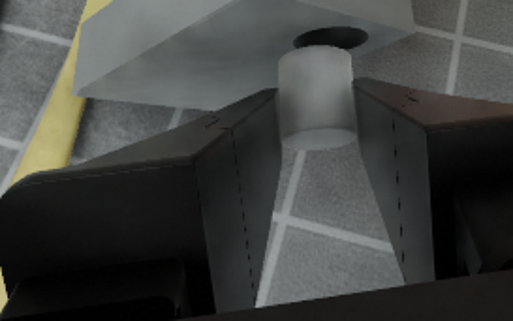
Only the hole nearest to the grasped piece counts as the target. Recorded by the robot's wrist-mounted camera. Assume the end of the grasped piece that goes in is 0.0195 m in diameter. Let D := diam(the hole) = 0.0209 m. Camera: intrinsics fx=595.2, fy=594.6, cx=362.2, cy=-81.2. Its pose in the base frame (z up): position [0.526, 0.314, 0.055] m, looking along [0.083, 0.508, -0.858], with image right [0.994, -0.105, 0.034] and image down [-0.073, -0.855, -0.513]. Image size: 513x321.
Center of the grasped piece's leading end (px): [314, 60]
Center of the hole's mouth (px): [331, 40]
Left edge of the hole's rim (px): [292, 44]
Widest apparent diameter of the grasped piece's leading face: 72 px
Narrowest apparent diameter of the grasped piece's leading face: 29 px
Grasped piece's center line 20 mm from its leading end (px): [318, 135]
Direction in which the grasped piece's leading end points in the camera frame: [-0.09, -0.80, 0.59]
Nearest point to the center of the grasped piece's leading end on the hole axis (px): [332, 58]
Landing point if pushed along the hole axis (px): [313, 42]
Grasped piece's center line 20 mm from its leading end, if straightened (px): [319, 137]
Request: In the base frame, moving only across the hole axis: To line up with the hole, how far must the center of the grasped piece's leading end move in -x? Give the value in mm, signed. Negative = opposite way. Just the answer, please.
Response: -4.8
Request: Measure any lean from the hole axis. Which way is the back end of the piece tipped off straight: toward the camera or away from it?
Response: The back end is tipped toward the camera.
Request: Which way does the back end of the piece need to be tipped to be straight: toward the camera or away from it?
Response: The back end needs to be tipped away from the camera.
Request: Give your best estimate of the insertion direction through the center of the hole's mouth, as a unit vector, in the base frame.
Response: [0.00, 1.00, 0.00]
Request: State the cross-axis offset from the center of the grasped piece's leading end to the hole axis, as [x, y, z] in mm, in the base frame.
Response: [4.8, 0.0, 0.0]
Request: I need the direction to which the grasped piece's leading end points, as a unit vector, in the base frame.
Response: [0.02, 0.99, -0.10]
